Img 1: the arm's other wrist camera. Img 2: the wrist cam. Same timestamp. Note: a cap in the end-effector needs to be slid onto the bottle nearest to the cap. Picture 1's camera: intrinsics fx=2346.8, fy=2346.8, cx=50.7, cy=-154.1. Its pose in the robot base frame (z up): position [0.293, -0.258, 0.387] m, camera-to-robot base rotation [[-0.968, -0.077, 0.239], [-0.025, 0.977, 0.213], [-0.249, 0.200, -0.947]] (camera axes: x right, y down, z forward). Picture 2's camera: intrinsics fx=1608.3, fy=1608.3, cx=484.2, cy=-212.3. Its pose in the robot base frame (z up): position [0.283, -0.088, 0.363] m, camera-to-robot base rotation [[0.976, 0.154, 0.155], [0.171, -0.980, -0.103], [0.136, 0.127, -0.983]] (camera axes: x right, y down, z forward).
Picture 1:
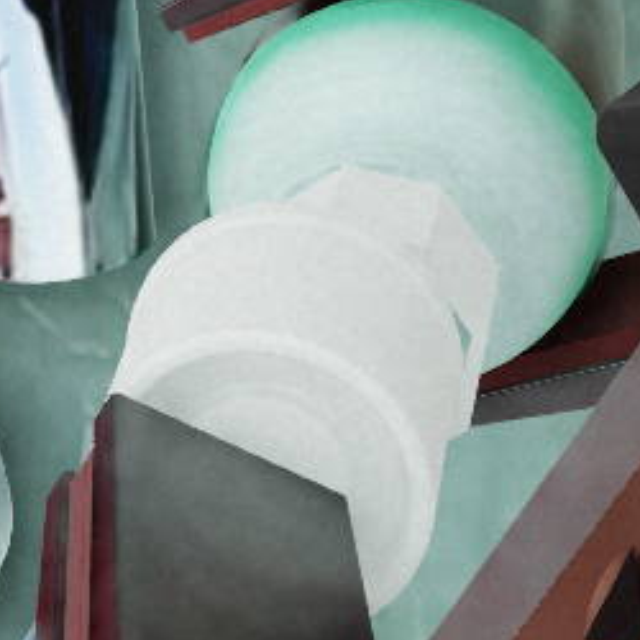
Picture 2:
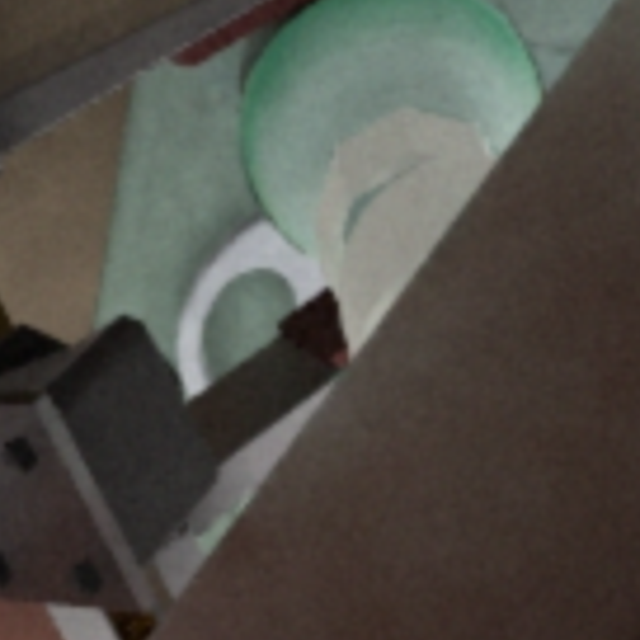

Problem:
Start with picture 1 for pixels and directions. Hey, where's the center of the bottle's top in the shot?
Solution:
(352, 351)
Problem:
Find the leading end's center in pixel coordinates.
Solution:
(296, 348)
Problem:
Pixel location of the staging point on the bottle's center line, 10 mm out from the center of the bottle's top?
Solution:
(338, 395)
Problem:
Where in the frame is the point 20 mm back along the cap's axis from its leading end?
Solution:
(268, 456)
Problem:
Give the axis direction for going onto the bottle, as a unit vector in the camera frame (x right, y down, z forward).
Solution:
[0.25, -0.20, 0.95]
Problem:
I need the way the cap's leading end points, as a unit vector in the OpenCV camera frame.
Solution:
[0.22, -0.26, 0.94]
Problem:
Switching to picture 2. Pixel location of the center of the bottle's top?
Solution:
(426, 254)
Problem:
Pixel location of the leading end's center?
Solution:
(468, 279)
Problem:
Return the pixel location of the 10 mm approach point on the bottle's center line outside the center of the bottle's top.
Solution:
(435, 289)
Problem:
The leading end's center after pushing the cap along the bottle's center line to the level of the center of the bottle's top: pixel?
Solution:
(464, 266)
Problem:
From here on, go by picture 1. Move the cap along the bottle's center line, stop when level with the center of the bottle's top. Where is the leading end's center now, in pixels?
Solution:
(301, 334)
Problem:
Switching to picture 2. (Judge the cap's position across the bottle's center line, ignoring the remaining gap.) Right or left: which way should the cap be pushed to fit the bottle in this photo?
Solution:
It should be pushed to the left.
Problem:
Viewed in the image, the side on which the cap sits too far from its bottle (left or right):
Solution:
Right
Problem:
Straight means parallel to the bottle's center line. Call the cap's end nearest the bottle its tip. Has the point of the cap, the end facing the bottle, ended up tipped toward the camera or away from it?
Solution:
Away from it
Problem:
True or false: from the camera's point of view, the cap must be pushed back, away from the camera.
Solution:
False
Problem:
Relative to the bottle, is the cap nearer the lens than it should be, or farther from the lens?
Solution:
Farther
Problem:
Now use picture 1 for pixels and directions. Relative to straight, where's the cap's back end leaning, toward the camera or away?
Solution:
It's leaning away from the camera.
